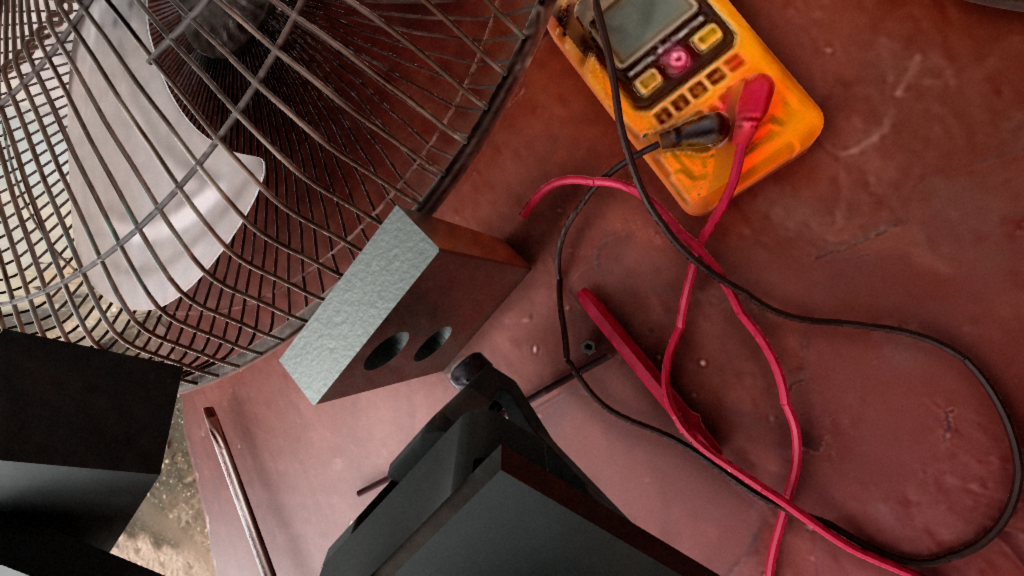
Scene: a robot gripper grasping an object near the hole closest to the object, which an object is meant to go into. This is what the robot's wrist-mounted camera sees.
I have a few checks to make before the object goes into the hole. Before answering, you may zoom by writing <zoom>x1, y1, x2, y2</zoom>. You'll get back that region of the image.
<zoom>380, 310, 520, 450</zoom>
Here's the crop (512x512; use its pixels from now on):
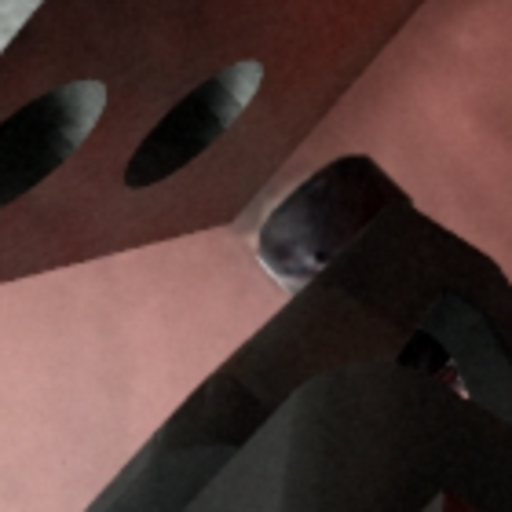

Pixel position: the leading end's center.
(304, 198)

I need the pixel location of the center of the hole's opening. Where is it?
(194, 125)

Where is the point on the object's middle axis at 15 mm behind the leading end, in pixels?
(395, 299)

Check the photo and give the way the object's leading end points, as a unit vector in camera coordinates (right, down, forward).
[-0.68, -0.68, 0.28]

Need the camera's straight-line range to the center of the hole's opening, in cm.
19.4 cm

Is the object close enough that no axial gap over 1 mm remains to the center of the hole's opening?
No

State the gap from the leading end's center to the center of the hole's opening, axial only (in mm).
12 mm

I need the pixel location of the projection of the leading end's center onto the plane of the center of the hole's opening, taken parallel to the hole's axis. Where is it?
(235, 121)

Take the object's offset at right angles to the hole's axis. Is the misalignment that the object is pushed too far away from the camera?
Yes

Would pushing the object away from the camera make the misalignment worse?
Yes

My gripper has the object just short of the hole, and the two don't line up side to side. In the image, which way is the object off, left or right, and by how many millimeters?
Right, 4 mm
